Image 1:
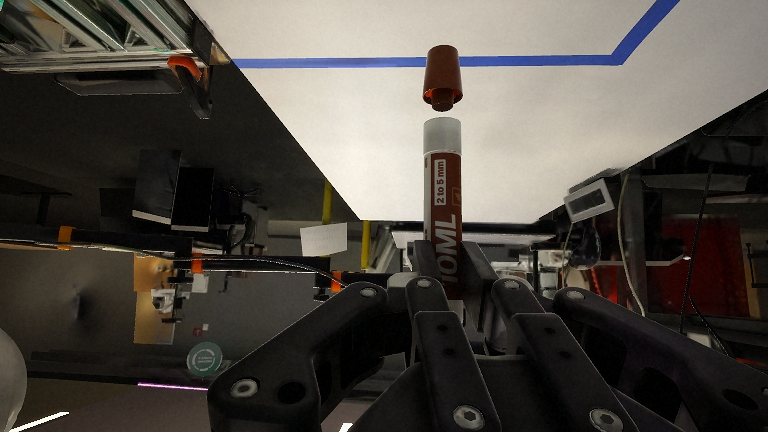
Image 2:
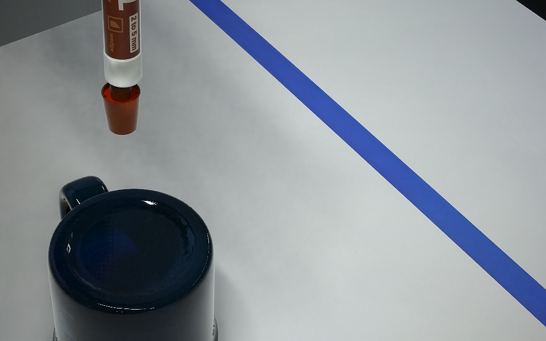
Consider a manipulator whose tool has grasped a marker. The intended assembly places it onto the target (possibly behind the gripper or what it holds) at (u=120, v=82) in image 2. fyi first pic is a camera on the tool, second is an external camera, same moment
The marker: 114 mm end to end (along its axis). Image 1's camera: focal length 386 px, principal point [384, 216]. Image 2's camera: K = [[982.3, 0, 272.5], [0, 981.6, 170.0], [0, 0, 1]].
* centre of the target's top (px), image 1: [442, 107]
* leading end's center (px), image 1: [442, 124]
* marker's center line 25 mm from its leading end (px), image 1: [442, 175]
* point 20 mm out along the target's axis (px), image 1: [442, 148]
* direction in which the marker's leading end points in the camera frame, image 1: [0.02, -0.99, 0.17]
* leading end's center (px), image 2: [123, 75]
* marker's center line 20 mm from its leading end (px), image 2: [122, 42]
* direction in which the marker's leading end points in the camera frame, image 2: [-0.08, 0.70, 0.71]
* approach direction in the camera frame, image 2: [-0.07, 0.70, 0.71]
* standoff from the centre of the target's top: 6.8 mm
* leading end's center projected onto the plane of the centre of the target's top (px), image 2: [124, 86]
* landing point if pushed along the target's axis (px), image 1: [442, 111]
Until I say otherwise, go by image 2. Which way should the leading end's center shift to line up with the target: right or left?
left
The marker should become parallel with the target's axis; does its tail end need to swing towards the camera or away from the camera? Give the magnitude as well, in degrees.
1° away
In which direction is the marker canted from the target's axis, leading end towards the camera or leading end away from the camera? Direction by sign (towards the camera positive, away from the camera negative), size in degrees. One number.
-1
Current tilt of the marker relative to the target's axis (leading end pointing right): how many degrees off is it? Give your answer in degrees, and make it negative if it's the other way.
-1
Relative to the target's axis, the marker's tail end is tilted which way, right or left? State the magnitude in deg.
1° right
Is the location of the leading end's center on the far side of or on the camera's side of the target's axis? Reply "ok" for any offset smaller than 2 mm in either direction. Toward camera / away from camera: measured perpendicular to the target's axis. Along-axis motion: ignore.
camera's side
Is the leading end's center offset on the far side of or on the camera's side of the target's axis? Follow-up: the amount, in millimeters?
2.9 mm to the camera's side
